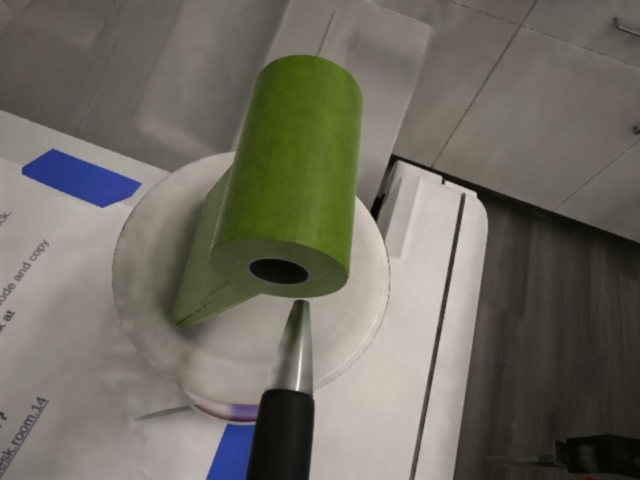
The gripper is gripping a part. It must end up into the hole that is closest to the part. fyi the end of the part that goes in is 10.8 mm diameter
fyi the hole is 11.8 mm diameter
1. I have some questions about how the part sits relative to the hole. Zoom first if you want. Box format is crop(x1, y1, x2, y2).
crop(180, 170, 490, 480)
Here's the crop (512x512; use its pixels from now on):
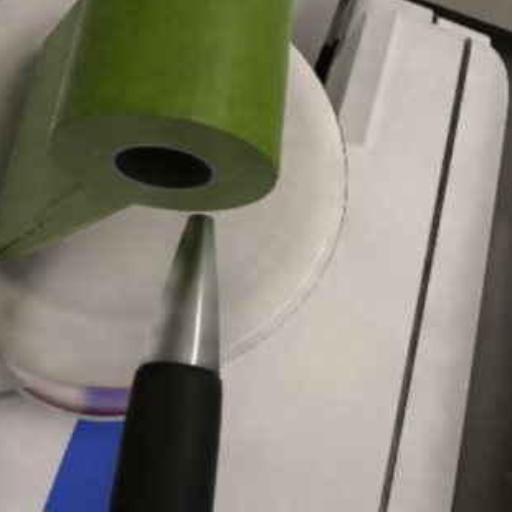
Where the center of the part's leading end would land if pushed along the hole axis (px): (204, 198)
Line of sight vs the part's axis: 66.0 degrees
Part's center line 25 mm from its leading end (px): (172, 430)

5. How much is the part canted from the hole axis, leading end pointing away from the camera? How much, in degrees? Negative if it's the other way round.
4.2

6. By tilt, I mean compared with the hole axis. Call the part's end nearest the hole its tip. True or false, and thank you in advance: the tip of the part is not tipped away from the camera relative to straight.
False
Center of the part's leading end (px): (201, 219)
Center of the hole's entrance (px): (163, 168)
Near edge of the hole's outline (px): (165, 147)
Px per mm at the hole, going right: 8.4

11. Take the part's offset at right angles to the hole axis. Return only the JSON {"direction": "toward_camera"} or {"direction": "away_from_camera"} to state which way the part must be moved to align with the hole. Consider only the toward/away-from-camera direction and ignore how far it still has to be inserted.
{"direction": "toward_camera"}

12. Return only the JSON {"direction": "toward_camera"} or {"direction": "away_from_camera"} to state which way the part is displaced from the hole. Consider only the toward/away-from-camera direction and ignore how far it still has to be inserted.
{"direction": "away_from_camera"}
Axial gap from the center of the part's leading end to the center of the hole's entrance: 2.8 mm
